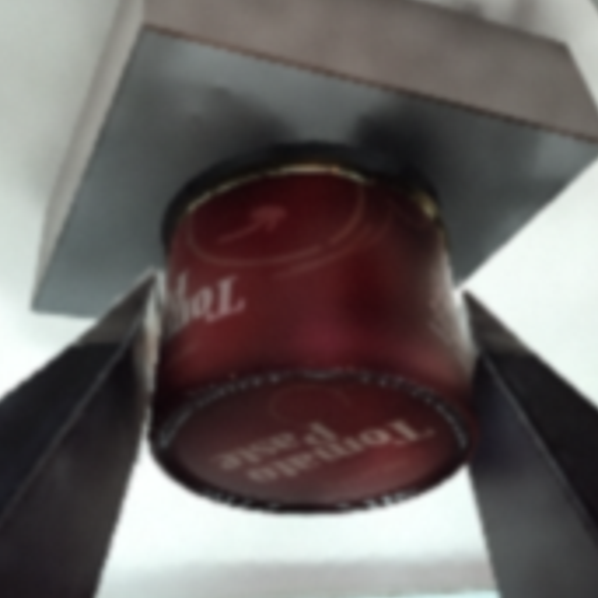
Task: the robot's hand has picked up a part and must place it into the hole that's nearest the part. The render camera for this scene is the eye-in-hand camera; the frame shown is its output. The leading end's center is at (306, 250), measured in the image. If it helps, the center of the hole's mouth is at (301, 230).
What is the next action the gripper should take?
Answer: Swing the part's tail end 4° right and 6° away from the camera, pivoting on its leading end. Move the part 1 mm left. Then slide it straight in.
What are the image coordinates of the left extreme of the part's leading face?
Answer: (168, 259)
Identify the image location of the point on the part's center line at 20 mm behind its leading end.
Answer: (309, 343)
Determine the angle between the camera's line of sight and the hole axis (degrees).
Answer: 57
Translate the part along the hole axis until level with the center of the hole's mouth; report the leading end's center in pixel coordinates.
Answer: (304, 230)
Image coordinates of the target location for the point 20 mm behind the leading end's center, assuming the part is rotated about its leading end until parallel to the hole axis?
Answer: (318, 348)
